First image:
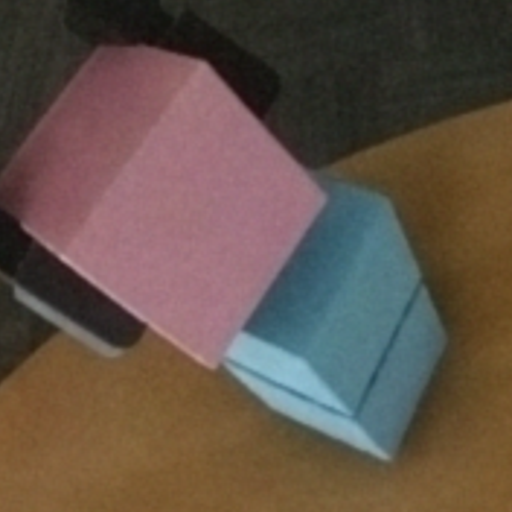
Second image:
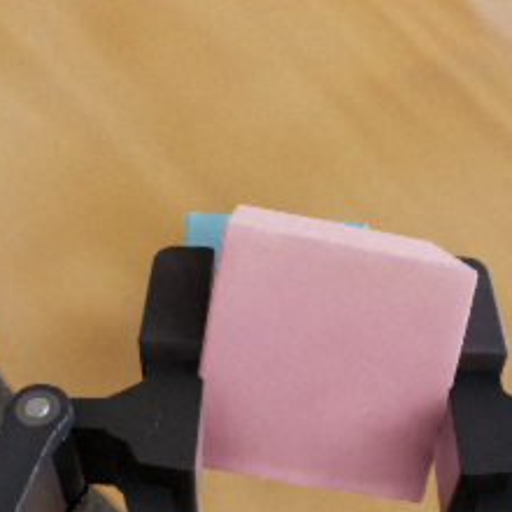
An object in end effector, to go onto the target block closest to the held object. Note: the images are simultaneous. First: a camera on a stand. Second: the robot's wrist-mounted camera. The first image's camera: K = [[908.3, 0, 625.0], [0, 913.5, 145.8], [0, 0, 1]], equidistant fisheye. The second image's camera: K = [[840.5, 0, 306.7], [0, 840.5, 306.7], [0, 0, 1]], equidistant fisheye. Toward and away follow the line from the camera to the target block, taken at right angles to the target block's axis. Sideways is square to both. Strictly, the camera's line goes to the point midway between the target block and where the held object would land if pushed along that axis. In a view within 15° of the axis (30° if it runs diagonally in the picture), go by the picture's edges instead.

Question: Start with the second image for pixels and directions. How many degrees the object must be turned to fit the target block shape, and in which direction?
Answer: 7° counterclockwise
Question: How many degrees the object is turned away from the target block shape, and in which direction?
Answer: 7° clockwise
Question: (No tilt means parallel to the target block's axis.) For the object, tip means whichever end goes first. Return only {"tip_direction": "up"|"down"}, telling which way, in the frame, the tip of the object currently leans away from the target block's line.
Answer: {"tip_direction": "up"}
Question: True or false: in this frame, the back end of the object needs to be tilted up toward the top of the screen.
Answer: True
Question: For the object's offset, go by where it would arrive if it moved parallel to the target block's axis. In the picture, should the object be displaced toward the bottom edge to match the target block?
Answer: No
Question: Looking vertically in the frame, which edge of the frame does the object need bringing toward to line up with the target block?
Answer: The top edge
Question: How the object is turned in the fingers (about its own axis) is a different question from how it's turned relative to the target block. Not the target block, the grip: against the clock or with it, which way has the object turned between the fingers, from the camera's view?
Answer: with
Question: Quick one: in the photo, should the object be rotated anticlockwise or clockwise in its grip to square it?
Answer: It should be rotated anticlockwise in its grip.
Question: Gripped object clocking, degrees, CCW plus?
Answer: -8°
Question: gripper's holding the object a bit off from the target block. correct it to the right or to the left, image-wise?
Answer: to the left
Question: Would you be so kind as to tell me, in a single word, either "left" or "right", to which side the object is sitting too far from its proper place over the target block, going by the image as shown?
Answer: right
